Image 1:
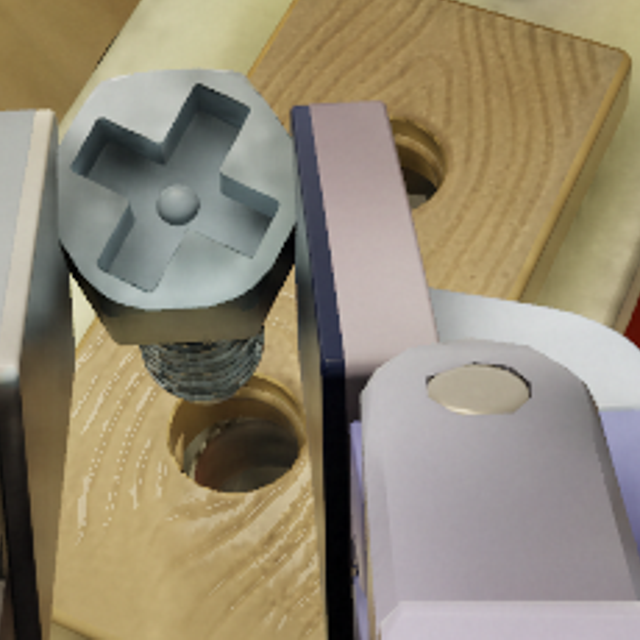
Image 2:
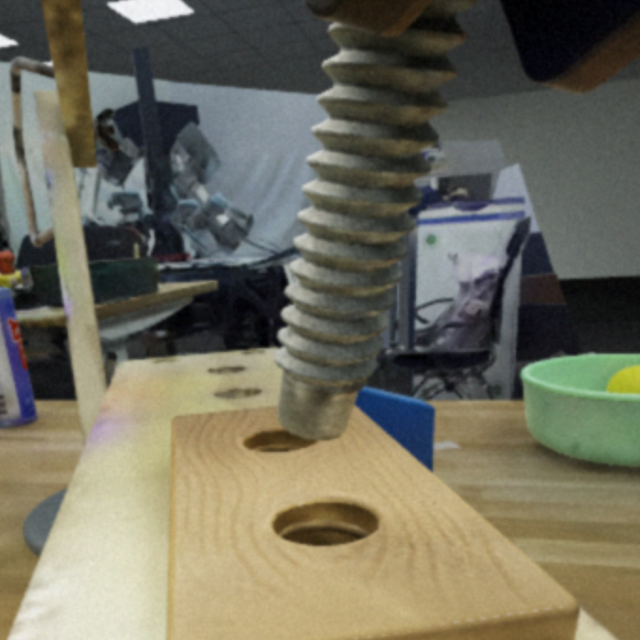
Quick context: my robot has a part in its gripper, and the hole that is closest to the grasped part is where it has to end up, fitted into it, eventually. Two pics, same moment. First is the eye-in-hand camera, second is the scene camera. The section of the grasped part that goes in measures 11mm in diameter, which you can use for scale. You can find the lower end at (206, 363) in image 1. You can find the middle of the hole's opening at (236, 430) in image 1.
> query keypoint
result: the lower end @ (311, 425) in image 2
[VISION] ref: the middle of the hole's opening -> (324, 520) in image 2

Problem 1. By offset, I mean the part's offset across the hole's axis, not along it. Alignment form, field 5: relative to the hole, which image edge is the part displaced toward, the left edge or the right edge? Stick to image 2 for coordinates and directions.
Left edge
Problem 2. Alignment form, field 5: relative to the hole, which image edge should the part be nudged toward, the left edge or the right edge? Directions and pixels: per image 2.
Right edge
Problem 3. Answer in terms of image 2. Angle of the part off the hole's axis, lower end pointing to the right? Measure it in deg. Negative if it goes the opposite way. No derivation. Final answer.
-13
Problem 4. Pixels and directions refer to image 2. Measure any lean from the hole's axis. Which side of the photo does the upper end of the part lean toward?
The right.
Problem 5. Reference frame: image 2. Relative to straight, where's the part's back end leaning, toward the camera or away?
It's leaning toward the camera.
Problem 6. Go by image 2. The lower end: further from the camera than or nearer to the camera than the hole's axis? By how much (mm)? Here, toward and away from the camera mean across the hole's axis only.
1 mm nearer
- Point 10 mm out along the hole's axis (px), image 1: (227, 378)
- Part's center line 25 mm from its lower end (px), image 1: (192, 288)
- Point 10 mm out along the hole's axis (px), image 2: (322, 446)
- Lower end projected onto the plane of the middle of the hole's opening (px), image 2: (315, 525)
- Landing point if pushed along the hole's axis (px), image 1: (218, 433)
